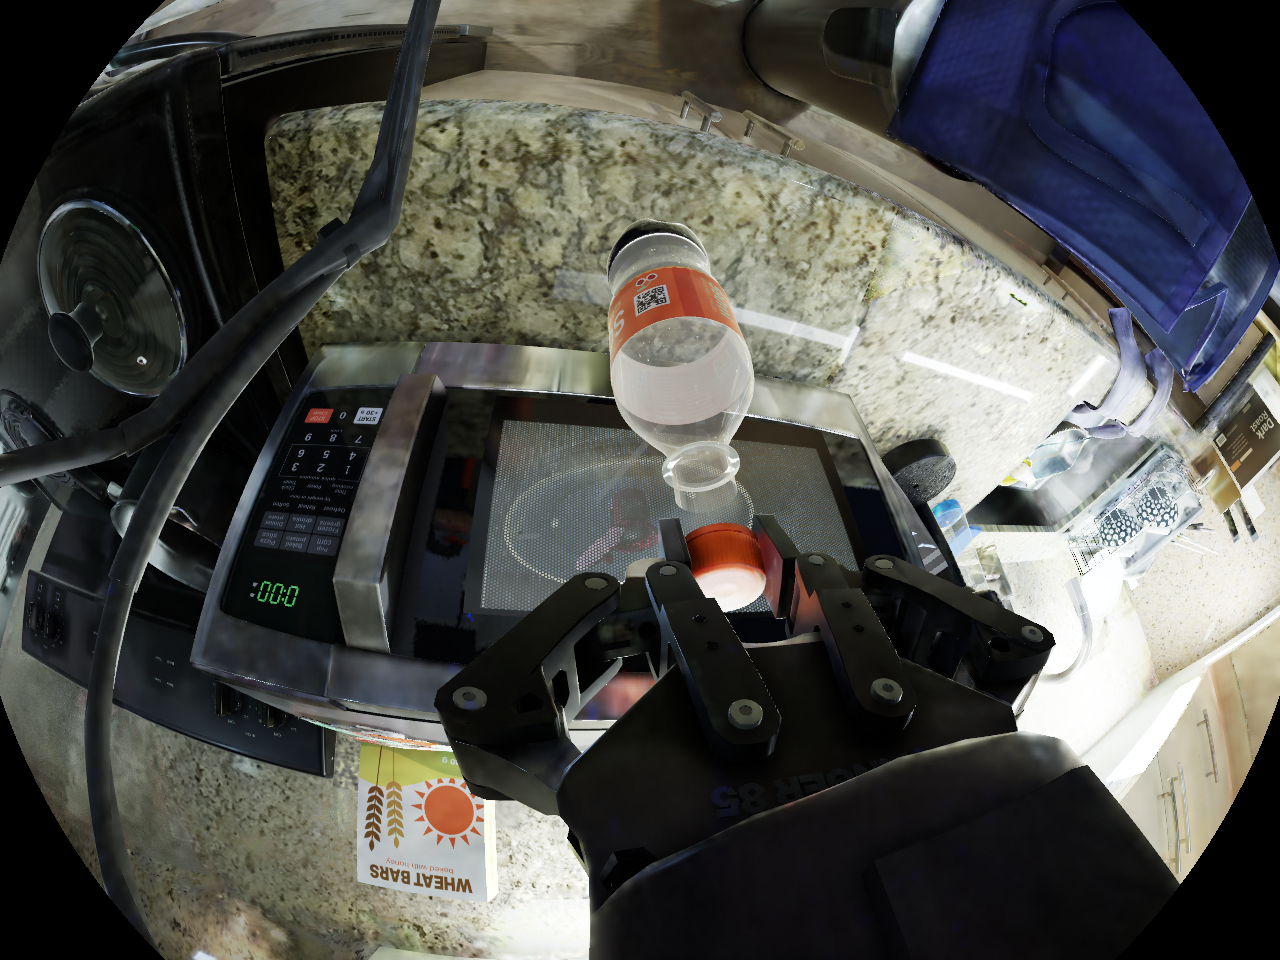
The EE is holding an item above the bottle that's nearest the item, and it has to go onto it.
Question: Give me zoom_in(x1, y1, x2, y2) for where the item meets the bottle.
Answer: zoom_in(530, 370, 830, 670)
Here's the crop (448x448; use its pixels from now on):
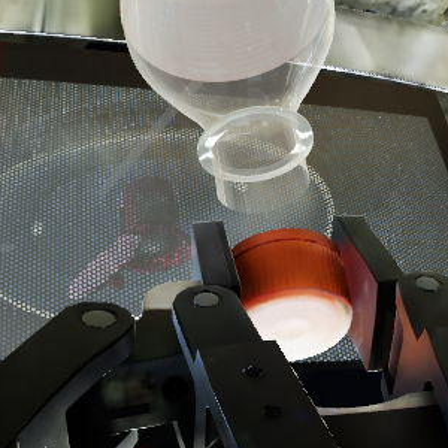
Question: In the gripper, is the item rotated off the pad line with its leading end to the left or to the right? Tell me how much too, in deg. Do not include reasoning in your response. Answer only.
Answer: 1 deg right
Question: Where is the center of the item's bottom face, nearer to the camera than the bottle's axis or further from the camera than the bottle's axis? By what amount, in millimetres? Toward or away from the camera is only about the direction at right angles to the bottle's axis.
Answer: 9.3 mm nearer
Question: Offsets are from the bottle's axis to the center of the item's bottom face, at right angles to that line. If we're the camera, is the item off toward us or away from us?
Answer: toward us
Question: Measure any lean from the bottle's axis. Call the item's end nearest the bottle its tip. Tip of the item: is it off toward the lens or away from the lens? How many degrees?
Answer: Away from the lens, 12°
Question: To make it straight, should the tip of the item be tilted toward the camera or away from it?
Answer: The tip should be tilted 12° toward the camera.
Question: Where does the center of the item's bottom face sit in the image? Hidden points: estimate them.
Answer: [280, 270]
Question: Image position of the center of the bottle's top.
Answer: [256, 149]
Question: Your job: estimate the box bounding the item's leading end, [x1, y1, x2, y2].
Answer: [218, 228, 342, 307]
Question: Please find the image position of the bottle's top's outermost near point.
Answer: [248, 111]
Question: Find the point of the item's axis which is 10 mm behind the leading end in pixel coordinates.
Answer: [286, 304]
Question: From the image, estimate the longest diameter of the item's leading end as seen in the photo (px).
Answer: 125
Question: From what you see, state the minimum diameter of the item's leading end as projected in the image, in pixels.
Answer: 78
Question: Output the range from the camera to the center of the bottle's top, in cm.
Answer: 19.5 cm
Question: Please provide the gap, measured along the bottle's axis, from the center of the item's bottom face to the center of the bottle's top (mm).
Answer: 43.1
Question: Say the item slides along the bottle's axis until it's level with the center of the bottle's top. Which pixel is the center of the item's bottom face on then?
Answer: [253, 128]
